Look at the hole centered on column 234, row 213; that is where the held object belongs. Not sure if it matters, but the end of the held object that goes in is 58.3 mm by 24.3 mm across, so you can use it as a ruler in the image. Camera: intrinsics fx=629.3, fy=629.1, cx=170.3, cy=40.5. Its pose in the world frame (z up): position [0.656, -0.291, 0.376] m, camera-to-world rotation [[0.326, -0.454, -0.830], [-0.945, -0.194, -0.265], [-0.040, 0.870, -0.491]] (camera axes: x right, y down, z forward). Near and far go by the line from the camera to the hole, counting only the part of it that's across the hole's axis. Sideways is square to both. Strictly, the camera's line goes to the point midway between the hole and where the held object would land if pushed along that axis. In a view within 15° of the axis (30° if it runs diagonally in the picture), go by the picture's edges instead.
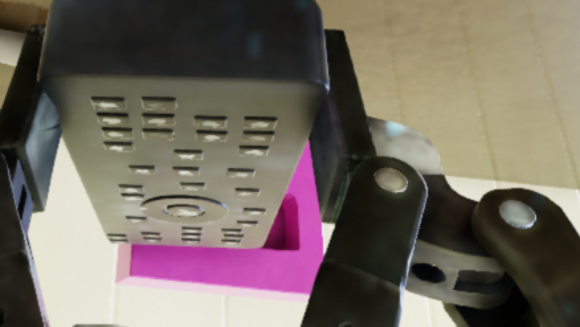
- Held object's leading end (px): (185, 217)
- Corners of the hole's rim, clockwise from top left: (168, 174), (297, 193), (300, 253), (165, 236)
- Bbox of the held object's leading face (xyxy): [113, 186, 257, 249]
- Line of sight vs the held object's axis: 16°
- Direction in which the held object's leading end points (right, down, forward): [0.02, 0.52, 0.85]
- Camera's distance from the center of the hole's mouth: 27.1 cm
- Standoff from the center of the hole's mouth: 10.2 mm
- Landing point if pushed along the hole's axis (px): (176, 223)
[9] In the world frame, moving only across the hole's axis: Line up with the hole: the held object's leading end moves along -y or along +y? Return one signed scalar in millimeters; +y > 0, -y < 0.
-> -25.1
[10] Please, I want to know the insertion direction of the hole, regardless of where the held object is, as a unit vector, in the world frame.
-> [-1.00, 0.00, 0.00]
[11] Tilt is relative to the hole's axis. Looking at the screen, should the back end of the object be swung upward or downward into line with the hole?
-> downward
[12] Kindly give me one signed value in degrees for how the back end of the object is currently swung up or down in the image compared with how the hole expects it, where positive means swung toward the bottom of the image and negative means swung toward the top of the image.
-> -13°
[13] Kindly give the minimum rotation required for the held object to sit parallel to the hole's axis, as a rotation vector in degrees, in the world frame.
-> [0, -2, -20]
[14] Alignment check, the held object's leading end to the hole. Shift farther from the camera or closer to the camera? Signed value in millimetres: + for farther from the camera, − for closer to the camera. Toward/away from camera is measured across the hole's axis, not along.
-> 24.6
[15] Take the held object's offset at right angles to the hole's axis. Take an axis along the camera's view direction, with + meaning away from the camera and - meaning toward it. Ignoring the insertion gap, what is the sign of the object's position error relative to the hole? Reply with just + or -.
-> -
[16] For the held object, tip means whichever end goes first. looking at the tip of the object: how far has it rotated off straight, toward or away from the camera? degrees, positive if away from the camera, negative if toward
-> +16°
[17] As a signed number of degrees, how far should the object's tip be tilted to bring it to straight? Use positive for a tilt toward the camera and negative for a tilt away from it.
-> +16°
